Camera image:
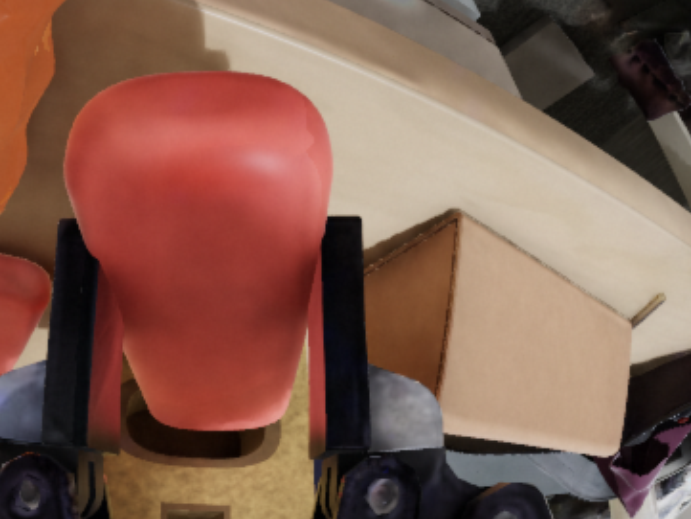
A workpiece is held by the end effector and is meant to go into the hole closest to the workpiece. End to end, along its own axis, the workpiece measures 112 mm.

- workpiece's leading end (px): (218, 393)
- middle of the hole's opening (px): (197, 420)
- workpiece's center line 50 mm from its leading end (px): (211, 316)
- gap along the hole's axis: 0.66 cm
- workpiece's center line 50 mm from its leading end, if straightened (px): (272, 320)
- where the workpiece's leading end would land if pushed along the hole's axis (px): (212, 400)
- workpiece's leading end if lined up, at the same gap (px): (202, 414)

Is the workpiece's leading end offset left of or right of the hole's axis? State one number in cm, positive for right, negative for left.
0.47

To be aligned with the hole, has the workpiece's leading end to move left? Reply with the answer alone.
yes

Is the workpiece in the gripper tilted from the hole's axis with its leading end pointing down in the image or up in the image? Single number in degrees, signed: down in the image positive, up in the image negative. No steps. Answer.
1

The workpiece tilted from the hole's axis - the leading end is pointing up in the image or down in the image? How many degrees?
down, 1°

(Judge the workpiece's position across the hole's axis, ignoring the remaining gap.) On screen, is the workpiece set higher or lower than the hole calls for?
higher

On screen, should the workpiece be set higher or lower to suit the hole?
lower

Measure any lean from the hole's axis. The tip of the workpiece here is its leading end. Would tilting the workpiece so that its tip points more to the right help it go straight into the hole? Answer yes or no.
no

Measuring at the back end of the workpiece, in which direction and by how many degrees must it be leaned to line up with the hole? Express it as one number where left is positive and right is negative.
-15°
